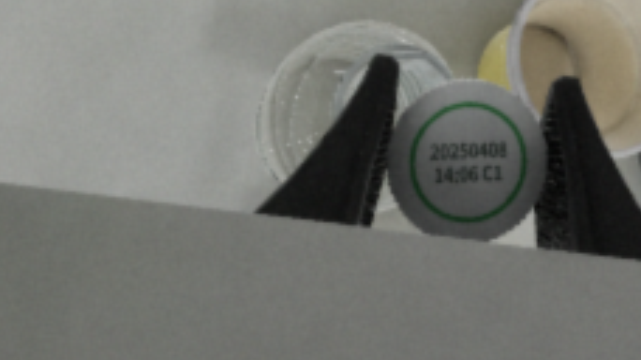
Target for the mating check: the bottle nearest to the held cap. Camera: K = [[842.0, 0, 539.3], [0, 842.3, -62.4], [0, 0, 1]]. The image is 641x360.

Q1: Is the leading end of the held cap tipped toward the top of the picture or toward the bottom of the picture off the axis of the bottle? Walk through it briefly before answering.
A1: Leading end at (465, 155)
10 mm back along its center line: (467, 159)
If it were straight, that would be at (478, 155)
The difference has a component of 4.2 px toward the bottom of the picture
At about 5.32 px/mm, that's 4.2 / 5.32 = 0.8 mm
Its tail end leans asin(0.8 / 10) = 5° that way, so its leading end points toward the top of the picture
So: up
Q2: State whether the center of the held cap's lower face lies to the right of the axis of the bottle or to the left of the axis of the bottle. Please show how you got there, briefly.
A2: Leading end at (465, 155), bottle at (409, 103)
Gap along the axis ≈ 29.5 mm
Pushed straight on, it lands at (432, 155)
Its miss has a component of 24.8 px to the right
Scale that way ≈ 4.14 px/mm
Offset = 24.8 / 4.14 = 6.0 mm
So: right
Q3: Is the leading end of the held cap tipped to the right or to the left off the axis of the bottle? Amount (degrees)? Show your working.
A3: Leading end at (465, 155)
10 mm back along its center line: (467, 159)
If it were straight, that would be at (478, 155)
The difference has a component of 10.7 px to the left
At about 4.96 px/mm, that's 10.7 / 4.96 = 2.2 mm
Its tail end leans asin(2.2 / 10) = 13° that way, so its leading end points to the right
So: 13 degrees right
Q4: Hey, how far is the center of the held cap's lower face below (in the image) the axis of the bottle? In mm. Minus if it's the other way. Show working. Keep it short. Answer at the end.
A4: Leading end at (465, 155), bottle at (409, 103)
Gap along the axis ≈ 29.5 mm
Pushed straight on, it lands at (432, 155)
Its miss has a component of 51.4 px toward the bottom of the picture
Scale that way ≈ 4.31 px/mm
Offset = 51.4 / 4.31 = 11.9 mm
So: 11.9
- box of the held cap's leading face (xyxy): [388, 78, 540, 234]
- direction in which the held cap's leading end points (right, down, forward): [-0.13, 0.17, 0.98]
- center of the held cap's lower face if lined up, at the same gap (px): (438, 95)
